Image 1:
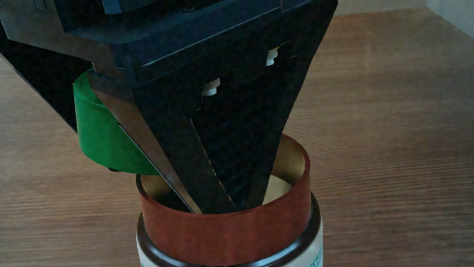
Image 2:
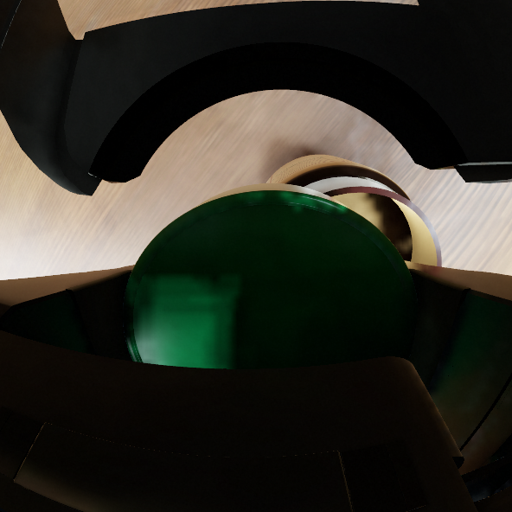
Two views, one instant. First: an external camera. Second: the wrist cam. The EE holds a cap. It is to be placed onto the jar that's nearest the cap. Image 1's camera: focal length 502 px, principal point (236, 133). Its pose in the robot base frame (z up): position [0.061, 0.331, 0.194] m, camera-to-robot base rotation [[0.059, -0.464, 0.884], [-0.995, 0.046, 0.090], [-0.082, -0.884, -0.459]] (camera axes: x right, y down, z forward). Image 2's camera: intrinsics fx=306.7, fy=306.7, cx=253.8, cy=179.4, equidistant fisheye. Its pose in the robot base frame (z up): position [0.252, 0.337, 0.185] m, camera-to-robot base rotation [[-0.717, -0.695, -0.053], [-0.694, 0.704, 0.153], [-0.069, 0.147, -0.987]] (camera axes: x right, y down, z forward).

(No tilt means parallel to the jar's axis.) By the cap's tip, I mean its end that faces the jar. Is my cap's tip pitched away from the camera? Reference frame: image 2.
Yes.
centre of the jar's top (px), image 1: (222, 164)
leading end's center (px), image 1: (174, 131)
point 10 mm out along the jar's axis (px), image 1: (220, 138)
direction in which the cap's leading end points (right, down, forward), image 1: [-0.01, 0.92, 0.40]
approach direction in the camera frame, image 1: [0.08, 0.88, 0.46]
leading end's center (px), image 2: (270, 307)
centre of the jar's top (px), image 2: (351, 286)
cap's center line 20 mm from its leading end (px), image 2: (269, 346)
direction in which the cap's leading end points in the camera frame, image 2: [0.06, -0.03, 1.00]
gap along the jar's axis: 6 mm
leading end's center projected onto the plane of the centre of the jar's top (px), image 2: (271, 296)
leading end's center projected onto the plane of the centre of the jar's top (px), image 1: (176, 146)
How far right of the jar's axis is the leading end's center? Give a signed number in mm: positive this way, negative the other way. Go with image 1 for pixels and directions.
-15
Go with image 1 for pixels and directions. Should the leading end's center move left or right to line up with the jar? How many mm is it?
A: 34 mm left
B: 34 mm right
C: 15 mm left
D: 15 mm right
D
